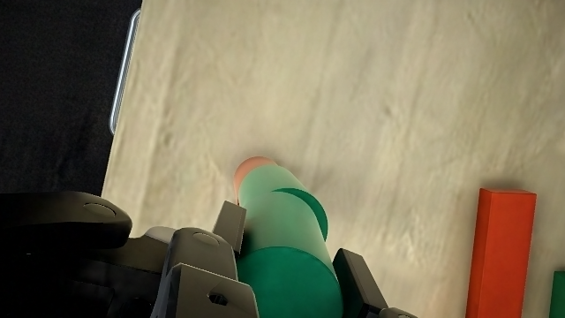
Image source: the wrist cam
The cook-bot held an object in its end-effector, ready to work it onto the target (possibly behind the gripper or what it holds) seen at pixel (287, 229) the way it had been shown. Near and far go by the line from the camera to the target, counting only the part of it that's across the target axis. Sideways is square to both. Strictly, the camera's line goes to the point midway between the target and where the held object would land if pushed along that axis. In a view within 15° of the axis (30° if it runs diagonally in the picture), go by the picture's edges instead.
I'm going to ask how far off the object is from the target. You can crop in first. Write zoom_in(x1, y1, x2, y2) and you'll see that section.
zoom_in(160, 128, 350, 318)
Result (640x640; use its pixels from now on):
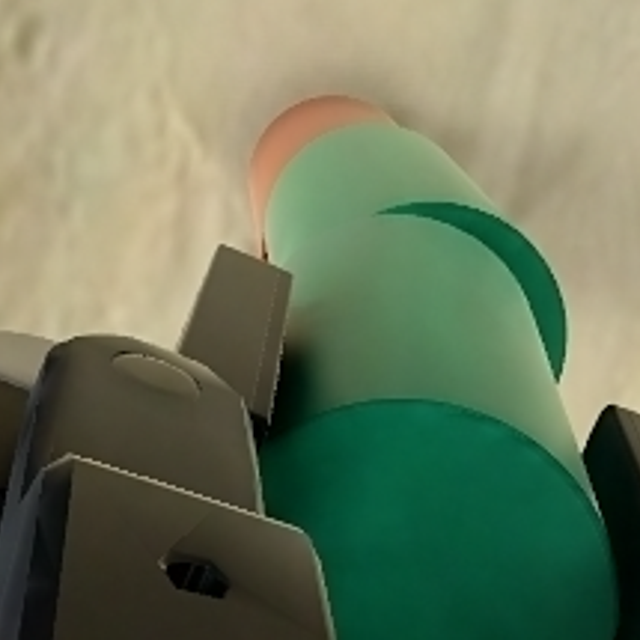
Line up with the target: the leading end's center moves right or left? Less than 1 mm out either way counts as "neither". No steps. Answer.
right
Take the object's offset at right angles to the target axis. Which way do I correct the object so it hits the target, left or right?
right
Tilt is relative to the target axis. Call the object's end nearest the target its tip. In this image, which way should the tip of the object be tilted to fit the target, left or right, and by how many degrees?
Left, 6 degrees
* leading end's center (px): (393, 353)
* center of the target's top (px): (430, 342)
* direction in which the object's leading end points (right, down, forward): [-0.02, -0.14, 0.99]
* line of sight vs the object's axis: 17°
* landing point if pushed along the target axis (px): (391, 348)
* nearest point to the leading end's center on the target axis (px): (432, 347)
